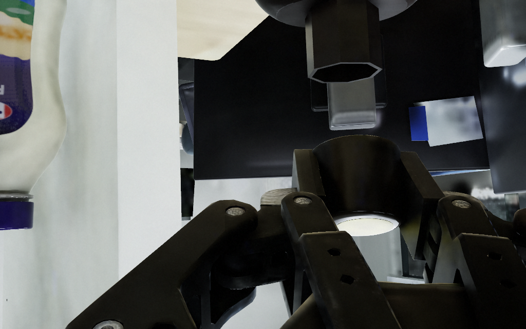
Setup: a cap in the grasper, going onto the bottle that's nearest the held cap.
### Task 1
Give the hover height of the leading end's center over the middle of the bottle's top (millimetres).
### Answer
29.2

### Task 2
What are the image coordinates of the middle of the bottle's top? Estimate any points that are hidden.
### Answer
(344, 73)

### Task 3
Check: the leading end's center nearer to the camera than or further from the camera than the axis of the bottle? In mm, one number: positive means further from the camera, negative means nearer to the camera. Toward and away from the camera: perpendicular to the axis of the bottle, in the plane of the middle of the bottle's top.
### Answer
4.0

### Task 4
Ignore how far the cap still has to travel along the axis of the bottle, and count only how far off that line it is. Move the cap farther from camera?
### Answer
No

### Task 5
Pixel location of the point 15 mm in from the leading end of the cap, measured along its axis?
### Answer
(356, 194)

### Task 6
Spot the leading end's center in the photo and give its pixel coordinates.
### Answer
(354, 155)

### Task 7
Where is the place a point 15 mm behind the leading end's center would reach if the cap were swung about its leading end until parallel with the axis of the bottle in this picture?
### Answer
(356, 197)

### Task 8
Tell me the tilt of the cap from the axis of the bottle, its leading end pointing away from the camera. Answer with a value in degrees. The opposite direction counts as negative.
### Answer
19

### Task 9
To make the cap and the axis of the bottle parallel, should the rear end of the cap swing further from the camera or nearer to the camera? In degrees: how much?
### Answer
19° further
